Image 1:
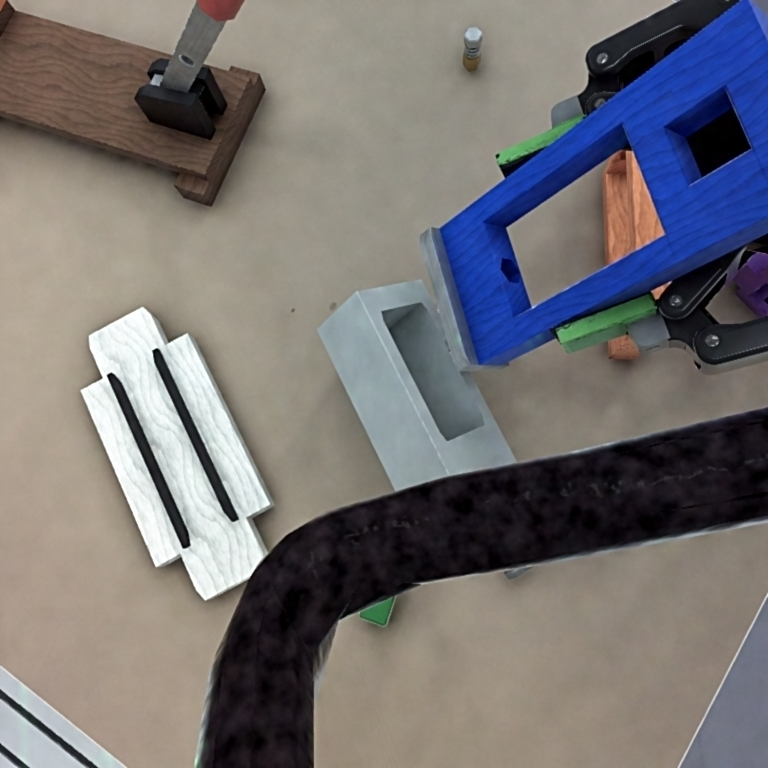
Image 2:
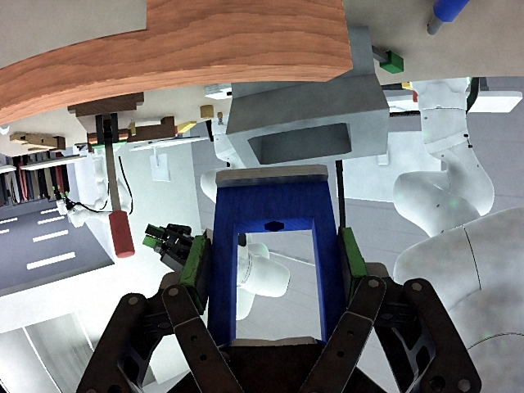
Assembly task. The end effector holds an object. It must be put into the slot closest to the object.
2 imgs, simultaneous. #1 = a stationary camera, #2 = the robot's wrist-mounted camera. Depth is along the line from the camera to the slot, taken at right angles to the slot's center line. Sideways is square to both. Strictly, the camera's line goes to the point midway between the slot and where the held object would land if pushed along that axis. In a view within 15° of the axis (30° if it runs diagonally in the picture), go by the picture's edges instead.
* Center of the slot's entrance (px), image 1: x=433, y=368
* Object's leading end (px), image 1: x=458, y=303
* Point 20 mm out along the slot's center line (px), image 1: x=459, y=350
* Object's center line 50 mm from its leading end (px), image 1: x=542, y=251
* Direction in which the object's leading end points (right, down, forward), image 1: [-0.62, 0.35, 0.71]
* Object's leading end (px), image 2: x=272, y=181
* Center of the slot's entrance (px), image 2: x=301, y=145
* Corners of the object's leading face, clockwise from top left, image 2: x=215, y=170, x=326, y=163, x=322, y=191, x=225, y=197
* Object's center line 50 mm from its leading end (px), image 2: x=275, y=254
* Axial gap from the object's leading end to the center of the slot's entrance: 30 mm
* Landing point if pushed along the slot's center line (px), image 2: x=273, y=146
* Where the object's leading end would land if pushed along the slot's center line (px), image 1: x=420, y=332
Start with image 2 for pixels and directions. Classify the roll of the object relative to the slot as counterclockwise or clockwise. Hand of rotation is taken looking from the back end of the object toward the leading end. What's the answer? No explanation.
Clockwise
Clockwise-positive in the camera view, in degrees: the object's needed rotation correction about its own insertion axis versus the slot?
-13°
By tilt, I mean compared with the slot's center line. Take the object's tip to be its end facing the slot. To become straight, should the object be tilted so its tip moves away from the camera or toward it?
It should be tilted so its tip moves toward the camera.
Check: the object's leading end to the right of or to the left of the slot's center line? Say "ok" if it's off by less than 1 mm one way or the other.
Left
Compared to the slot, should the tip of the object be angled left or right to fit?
Right.
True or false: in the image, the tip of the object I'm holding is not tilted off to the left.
False
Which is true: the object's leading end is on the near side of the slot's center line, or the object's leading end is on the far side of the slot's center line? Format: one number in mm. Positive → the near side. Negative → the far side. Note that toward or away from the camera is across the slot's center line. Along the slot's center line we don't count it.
-1
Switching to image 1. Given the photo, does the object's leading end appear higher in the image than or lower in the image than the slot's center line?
Higher
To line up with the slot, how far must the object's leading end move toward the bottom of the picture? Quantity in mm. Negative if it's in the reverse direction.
+18
